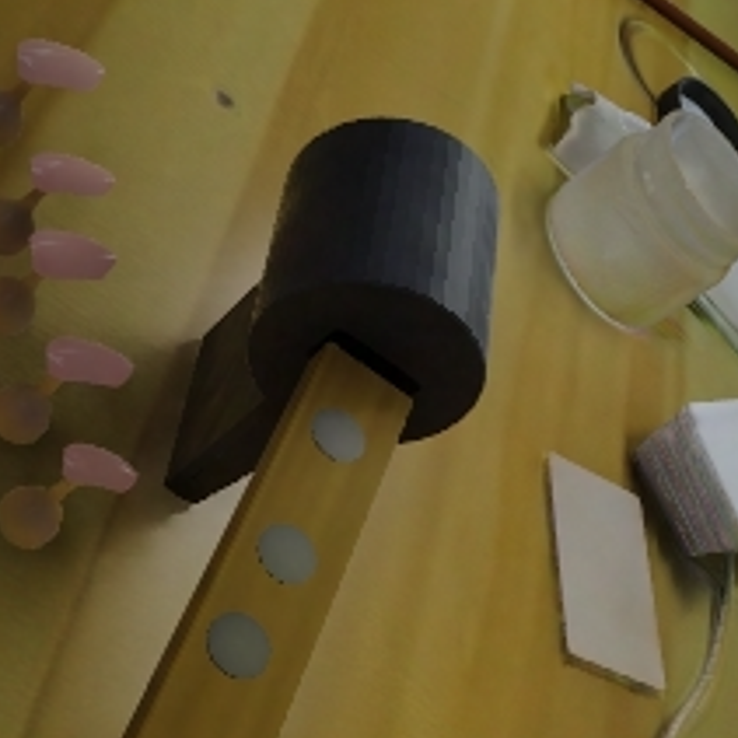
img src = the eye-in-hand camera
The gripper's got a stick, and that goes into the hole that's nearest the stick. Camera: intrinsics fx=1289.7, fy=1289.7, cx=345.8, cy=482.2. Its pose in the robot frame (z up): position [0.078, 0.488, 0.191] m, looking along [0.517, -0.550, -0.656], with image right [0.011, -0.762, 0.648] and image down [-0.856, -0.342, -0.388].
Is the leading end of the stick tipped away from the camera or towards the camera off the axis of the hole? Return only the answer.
away
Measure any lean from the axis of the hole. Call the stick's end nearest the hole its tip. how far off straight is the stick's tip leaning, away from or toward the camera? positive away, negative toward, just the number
+4°
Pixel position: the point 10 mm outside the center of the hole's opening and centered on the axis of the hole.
(357, 415)
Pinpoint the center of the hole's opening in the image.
(364, 370)
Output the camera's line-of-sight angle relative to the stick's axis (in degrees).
46 deg
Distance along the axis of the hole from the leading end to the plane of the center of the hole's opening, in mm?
2.3 mm
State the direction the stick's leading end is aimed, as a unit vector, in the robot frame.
[0.94, -0.34, 0.05]
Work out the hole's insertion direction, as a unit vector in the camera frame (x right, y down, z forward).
[0.13, -0.79, 0.60]
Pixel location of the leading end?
(361, 380)
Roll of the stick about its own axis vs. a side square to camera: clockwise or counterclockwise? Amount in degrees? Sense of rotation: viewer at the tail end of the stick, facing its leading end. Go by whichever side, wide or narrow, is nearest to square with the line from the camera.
clockwise, 15 deg
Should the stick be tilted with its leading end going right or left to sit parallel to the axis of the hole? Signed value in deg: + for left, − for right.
11
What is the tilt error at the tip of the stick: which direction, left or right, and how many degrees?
Right, 11°
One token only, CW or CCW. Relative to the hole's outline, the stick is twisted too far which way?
CCW
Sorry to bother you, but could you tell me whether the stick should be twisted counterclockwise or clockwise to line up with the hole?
Clockwise
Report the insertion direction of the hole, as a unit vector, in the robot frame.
[0.99, -0.15, 0.00]
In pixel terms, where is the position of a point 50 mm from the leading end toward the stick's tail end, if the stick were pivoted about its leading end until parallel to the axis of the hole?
(319, 636)
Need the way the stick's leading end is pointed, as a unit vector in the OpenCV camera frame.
[0.30, -0.71, 0.64]
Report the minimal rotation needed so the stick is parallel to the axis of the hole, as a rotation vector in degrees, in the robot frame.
[0, 3, 11]
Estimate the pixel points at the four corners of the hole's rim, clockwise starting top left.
(303, 353), (339, 326), (425, 386), (388, 410)
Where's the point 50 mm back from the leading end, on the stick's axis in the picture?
(258, 608)
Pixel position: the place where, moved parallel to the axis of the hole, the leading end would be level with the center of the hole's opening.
(363, 370)
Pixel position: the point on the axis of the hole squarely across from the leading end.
(363, 380)
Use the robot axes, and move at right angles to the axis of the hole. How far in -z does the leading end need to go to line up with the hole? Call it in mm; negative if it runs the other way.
-0.3
